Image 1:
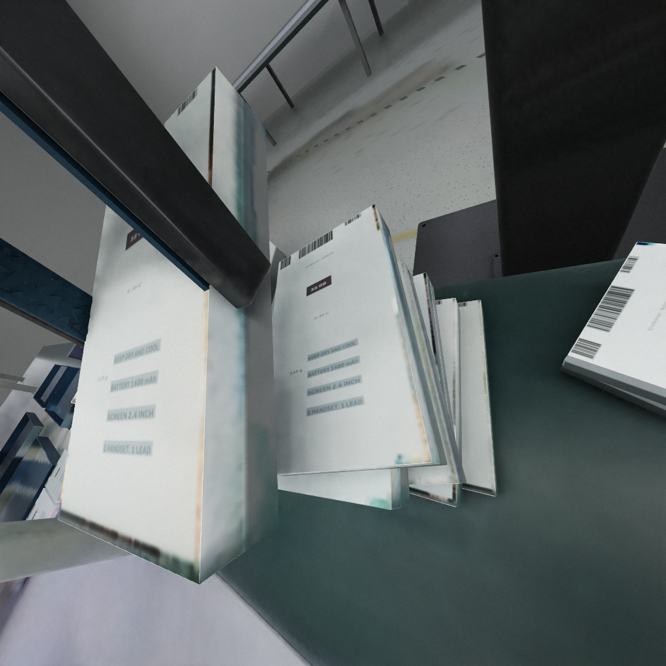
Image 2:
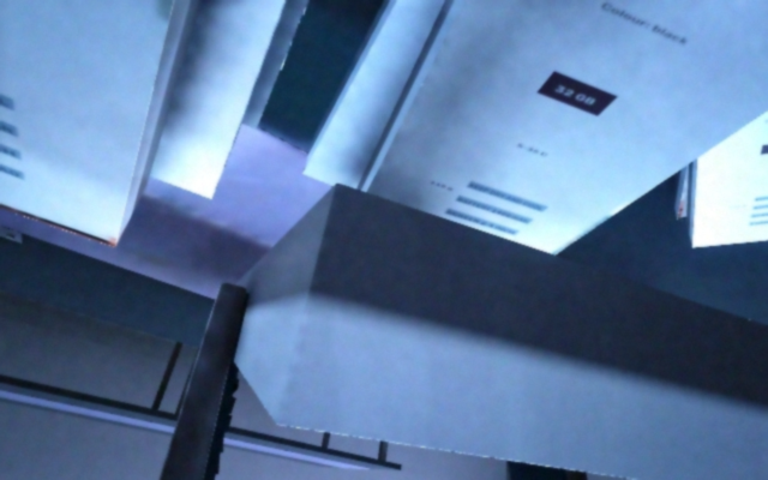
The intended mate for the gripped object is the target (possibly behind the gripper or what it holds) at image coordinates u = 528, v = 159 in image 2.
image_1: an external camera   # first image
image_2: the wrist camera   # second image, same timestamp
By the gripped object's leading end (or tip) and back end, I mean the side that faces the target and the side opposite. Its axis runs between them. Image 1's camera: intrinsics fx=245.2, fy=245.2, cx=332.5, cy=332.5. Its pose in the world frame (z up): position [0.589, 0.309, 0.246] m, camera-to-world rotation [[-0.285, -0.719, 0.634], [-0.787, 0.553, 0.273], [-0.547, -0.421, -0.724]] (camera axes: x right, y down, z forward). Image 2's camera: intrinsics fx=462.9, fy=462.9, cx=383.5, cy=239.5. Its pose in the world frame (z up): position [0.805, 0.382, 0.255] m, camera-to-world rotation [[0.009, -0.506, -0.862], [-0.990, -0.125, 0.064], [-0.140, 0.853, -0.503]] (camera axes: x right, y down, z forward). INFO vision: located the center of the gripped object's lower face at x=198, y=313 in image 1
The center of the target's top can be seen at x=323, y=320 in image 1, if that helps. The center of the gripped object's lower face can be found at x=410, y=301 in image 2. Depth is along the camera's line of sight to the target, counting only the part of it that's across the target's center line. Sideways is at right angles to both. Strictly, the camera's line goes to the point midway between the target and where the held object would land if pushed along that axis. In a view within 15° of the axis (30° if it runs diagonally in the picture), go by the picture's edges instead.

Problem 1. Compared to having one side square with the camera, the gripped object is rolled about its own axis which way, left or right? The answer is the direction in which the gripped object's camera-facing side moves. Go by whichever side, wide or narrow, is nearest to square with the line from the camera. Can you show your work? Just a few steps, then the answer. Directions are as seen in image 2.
Across its leading end, its midline runs from x=257, y=261 to x=534, y=334
Square to the camera, that would run from x=263, y=271 to x=565, y=333
So it's rolled about 23° right
=> Right
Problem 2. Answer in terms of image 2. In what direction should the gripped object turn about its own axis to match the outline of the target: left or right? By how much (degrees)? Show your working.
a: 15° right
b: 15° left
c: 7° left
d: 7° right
Across its leading end, its midline runs from x=257, y=261 to x=534, y=334
Matched to the target, that would run from x=256, y=264 to x=544, y=334
So it's rolled about 7° right
=> c
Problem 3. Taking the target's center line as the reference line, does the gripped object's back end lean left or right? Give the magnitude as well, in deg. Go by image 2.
6° left
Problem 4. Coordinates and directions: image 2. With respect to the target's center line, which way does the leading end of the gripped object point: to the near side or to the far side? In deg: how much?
15° to the near side
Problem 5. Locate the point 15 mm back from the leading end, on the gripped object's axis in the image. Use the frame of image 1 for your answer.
x=162, y=304
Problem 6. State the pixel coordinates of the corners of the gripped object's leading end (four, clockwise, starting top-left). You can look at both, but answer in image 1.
x=159, y=210, x=265, y=125, x=279, y=526, x=133, y=494
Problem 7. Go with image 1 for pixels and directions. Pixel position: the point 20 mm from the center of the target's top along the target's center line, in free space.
x=301, y=302
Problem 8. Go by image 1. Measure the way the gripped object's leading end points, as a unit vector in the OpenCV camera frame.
[0.50, 0.16, 0.85]
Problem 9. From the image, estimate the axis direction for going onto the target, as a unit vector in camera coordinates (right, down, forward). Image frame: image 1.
[0.55, 0.42, 0.72]
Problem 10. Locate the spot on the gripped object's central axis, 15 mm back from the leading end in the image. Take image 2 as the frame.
x=399, y=355
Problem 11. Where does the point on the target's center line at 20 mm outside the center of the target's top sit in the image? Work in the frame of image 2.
x=529, y=209
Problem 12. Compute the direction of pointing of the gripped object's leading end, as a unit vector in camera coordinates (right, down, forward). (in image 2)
[0.21, -0.95, 0.24]
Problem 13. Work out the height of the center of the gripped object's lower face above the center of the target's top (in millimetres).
54.1
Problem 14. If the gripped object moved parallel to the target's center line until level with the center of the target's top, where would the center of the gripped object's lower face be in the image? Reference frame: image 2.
x=427, y=156
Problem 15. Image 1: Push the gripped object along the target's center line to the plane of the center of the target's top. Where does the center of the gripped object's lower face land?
x=282, y=355
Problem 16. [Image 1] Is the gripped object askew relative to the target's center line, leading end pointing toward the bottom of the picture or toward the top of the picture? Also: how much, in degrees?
12° up
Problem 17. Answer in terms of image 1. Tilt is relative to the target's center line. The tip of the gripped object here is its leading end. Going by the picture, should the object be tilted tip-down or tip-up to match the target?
tip-down
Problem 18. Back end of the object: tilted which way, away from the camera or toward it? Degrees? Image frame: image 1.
Toward the camera, 12°
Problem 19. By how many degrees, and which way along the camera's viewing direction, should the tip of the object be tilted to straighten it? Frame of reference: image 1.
12° toward the camera
